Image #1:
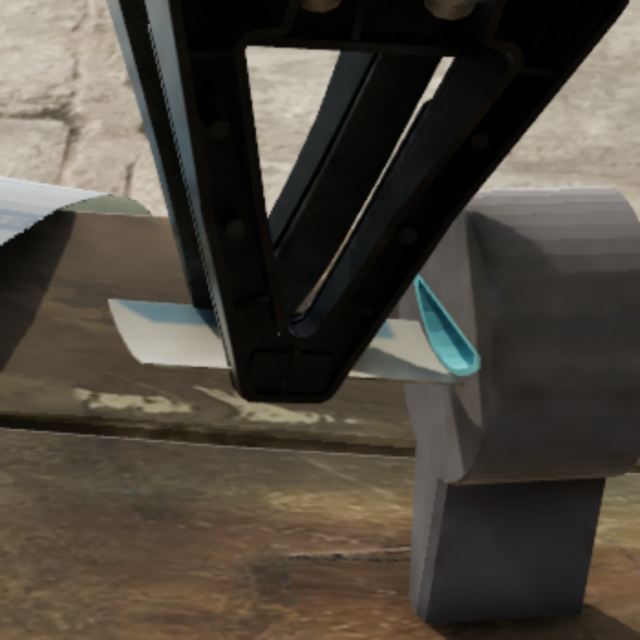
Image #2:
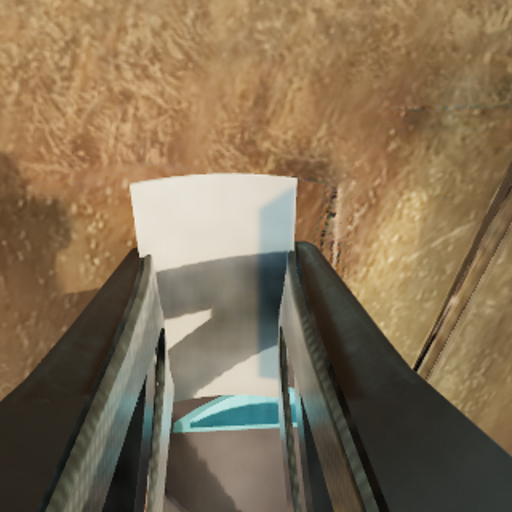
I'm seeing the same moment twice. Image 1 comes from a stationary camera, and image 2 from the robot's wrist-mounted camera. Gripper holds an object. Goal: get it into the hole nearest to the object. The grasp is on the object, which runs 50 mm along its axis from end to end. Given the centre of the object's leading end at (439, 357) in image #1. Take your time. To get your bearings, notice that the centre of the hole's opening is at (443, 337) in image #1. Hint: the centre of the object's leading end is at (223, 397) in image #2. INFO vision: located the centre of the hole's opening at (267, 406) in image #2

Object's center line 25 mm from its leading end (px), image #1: (284, 346)
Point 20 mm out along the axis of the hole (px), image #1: (319, 342)
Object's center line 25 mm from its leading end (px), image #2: (219, 302)
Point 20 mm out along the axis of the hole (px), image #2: (267, 323)
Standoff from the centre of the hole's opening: 3.2 mm
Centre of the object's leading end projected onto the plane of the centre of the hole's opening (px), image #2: (224, 410)
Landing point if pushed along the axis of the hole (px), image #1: (460, 356)
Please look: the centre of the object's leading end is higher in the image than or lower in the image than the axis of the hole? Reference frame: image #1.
Lower
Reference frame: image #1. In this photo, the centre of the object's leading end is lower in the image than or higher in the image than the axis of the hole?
Lower
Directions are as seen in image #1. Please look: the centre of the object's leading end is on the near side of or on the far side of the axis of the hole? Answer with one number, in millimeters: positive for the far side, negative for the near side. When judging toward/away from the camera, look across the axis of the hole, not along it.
-7.2
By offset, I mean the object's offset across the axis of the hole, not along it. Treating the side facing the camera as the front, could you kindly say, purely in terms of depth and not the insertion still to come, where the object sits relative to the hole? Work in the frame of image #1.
In front of it
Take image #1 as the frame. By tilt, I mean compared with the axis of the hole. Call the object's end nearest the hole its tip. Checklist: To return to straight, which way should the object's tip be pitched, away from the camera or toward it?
The tip should be pitched 2.9° toward the camera.
